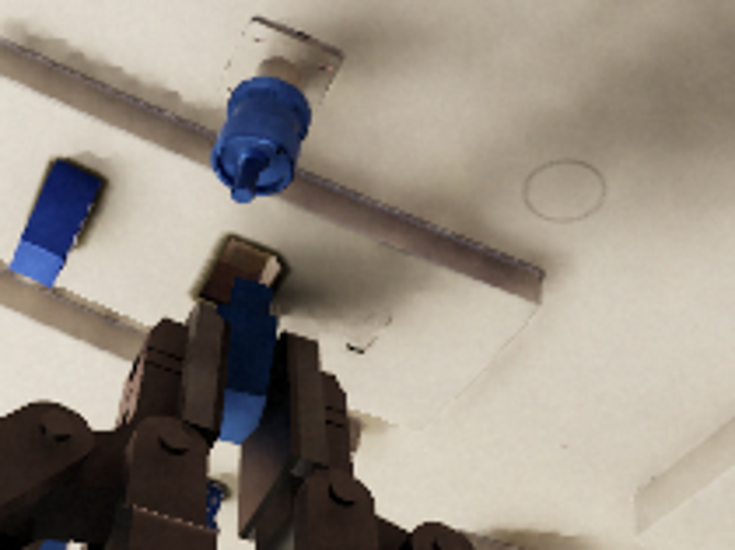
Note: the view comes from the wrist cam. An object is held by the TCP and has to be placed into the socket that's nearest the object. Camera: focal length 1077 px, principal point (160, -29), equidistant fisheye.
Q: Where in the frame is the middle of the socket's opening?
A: (240, 279)
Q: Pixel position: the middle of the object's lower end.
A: (249, 303)
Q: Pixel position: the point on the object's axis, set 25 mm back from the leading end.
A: (226, 413)
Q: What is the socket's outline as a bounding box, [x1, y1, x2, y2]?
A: [199, 239, 280, 312]
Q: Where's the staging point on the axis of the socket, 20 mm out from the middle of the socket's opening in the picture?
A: (217, 357)
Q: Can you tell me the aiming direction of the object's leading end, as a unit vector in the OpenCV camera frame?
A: [0.21, -0.61, 0.76]
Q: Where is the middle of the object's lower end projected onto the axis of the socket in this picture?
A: (237, 291)
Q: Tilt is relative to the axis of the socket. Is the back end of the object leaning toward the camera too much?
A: No
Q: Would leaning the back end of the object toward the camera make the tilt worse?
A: No
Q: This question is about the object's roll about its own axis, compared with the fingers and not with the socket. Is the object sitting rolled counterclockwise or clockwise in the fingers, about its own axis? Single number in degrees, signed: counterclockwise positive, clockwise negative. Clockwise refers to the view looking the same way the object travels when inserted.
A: 13.7
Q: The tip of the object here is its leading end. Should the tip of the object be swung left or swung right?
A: It should be swung right.
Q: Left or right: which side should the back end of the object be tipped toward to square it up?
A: Left
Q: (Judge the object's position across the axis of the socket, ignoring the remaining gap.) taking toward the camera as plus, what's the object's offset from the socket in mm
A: -2.8 mm
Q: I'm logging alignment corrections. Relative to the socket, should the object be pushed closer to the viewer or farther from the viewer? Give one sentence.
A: It should be pushed closer to the viewer.
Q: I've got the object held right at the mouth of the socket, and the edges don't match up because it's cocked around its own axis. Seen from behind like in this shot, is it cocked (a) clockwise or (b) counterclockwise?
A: b
